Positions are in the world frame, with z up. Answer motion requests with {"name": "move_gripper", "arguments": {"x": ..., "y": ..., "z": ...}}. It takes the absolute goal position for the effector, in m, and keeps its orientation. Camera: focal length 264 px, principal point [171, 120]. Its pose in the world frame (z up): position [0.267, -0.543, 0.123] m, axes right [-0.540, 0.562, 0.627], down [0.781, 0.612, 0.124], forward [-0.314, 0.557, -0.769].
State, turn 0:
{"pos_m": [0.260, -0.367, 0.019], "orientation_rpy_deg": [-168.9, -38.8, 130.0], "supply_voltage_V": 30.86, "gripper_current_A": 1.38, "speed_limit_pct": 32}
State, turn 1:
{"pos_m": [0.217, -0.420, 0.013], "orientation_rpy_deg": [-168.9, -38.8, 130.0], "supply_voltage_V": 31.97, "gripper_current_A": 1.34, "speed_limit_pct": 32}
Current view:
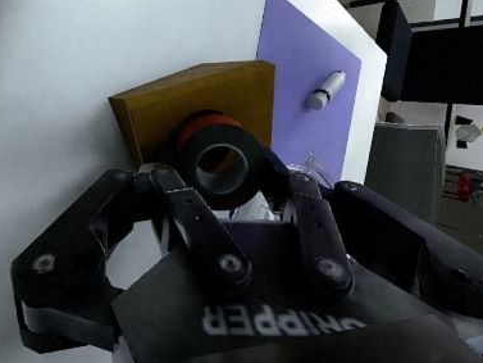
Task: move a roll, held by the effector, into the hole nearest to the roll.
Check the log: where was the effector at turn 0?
[0.260, -0.367, 0.019]
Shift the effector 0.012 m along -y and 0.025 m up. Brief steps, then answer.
Now at [0.217, -0.420, 0.013]
Move by [0.000, -0.012, 0.025]
x: 0.217 + 0.000 = 0.217
y: -0.420 - 0.012 = -0.432
z: 0.013 + 0.025 = 0.038
=> {"name": "move_gripper", "arguments": {"x": 0.217, "y": -0.432, "z": 0.038}}
